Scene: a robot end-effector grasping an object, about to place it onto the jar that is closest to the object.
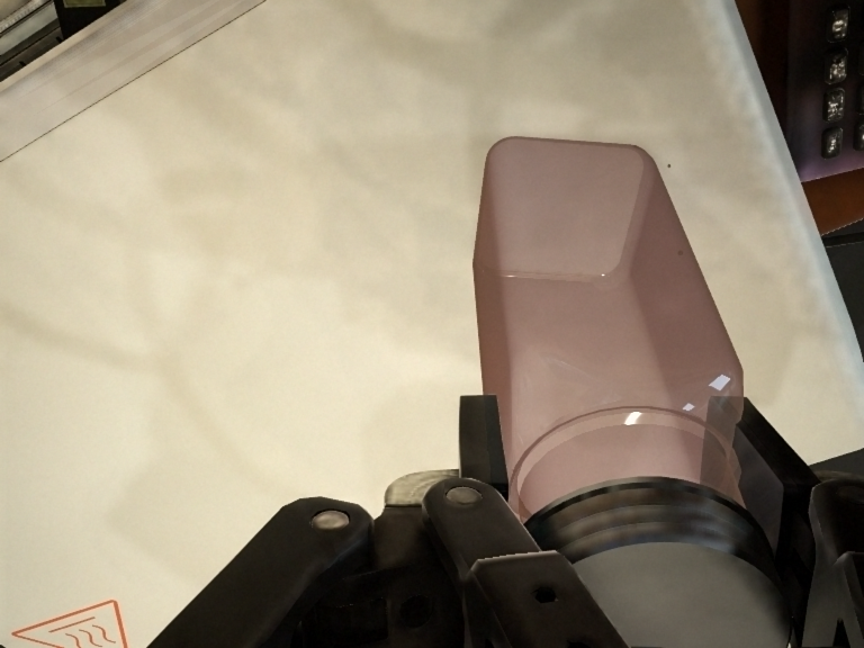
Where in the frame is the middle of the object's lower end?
(631, 581)
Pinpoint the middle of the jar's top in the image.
(637, 550)
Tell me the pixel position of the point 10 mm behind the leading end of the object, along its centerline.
(643, 632)
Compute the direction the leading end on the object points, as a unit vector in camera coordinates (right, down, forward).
[0.03, -0.51, 0.86]
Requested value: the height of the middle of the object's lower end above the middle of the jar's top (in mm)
6
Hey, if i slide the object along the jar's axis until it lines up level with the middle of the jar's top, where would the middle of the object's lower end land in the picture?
(626, 553)
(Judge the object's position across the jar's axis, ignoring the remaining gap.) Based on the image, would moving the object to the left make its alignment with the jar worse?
Yes
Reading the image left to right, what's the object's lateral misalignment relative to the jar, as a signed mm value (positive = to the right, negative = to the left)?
-2 mm
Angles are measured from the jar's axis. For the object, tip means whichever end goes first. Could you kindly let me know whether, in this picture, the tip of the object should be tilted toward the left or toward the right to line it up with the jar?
The tip should be tilted toward the right.
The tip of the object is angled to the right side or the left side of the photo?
It is angled to the left side.
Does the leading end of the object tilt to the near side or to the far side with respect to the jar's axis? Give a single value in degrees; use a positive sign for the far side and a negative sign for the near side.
+8.0
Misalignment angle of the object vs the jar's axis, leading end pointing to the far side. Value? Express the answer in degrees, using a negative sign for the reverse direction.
+8.0
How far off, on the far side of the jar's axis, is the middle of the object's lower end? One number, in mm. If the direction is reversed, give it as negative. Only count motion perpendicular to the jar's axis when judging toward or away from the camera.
0
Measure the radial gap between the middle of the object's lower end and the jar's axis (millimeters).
2
